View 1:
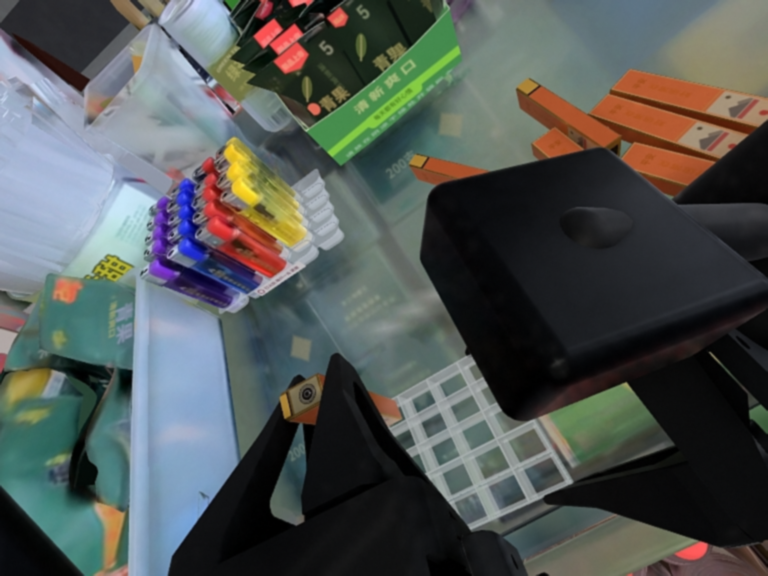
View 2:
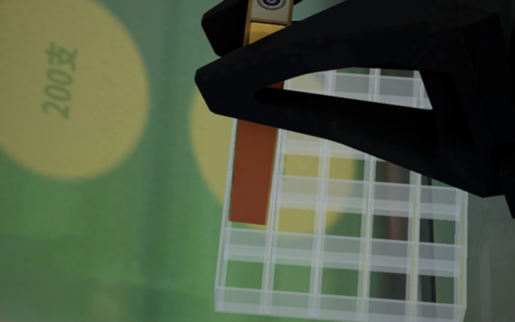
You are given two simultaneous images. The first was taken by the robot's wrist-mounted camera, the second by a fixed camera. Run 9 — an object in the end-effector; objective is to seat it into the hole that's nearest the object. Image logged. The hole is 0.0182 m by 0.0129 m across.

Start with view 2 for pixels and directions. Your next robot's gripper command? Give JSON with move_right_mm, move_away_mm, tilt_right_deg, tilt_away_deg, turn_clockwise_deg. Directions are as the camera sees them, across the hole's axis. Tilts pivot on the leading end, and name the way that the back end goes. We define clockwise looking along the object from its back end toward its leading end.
{"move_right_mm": -0.1, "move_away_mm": 0.6, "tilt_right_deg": -3, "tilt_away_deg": -4, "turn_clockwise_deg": -2}
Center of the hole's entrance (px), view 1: [387, 415]
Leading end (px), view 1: [385, 416]
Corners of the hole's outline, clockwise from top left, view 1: [370, 412], [396, 397], [405, 419], [378, 434]
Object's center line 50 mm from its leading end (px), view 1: [342, 406]
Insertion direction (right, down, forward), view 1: [0.46, 0.38, 0.80]
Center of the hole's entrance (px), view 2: [249, 201]
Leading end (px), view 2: [250, 200]
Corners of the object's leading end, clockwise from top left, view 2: [233, 174], [272, 178], [267, 226], [227, 222]
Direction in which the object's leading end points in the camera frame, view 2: [-0.07, 0.62, 0.79]
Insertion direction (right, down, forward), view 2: [-0.01, 0.56, 0.83]
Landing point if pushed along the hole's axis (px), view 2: [250, 203]
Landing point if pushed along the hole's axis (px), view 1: [386, 416]
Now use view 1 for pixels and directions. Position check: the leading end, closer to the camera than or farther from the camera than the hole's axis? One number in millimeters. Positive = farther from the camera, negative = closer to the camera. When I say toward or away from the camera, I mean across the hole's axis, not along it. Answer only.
0
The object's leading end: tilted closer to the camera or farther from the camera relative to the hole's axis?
Farther
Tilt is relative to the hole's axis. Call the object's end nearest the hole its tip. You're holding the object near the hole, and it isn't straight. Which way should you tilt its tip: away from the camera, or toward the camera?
toward
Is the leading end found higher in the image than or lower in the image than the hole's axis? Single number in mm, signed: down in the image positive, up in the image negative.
0
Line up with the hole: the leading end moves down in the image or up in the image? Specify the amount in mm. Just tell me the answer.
0 mm
